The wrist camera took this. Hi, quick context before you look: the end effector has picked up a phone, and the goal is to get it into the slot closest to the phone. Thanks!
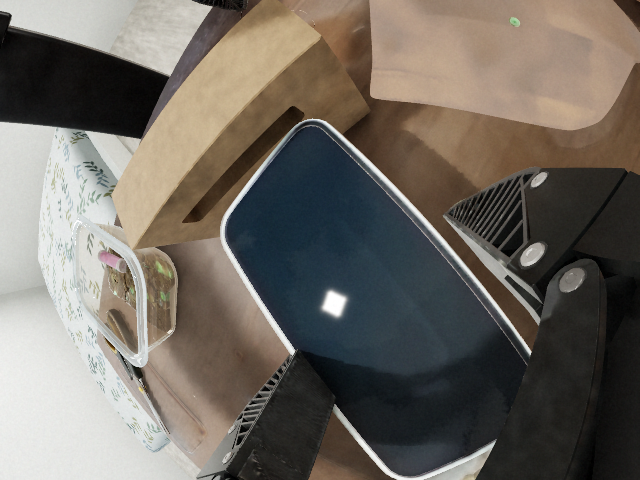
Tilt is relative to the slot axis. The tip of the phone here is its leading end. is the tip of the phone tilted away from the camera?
yes
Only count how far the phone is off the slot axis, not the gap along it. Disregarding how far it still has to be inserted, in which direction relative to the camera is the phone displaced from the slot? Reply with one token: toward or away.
away
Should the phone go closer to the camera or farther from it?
Closer
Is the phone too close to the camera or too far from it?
Too far
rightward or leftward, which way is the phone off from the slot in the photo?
rightward
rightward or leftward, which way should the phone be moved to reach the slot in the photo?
leftward
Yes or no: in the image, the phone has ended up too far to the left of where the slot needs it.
No
